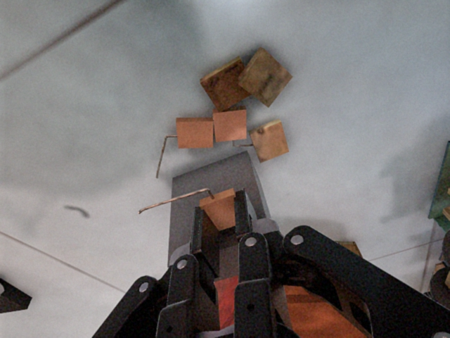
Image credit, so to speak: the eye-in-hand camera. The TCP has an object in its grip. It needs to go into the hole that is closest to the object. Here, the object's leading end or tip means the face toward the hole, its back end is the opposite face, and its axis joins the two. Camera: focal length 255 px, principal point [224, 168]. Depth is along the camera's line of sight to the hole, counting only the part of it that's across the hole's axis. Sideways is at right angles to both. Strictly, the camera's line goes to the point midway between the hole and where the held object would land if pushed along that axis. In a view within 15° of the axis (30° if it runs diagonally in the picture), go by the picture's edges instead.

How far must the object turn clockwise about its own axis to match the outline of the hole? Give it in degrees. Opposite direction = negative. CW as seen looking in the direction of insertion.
-1
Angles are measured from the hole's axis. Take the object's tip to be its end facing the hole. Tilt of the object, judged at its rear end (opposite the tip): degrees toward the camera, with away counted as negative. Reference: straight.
-5°
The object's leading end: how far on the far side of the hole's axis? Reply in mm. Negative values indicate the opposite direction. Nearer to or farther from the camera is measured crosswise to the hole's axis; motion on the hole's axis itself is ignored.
1.8
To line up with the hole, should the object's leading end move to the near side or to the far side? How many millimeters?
near side, 1.8 mm
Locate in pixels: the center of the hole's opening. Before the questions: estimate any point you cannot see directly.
[235, 228]
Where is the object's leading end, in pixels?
[232, 222]
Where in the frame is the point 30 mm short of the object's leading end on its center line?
[212, 190]
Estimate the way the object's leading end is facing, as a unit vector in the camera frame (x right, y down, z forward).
[0.38, 0.71, 0.59]
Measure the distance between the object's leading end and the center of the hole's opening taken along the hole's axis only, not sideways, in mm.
3.4 mm
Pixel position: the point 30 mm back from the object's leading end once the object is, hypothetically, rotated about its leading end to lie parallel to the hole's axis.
[213, 193]
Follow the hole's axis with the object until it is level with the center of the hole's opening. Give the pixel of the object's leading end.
[234, 225]
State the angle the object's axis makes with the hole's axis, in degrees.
5°
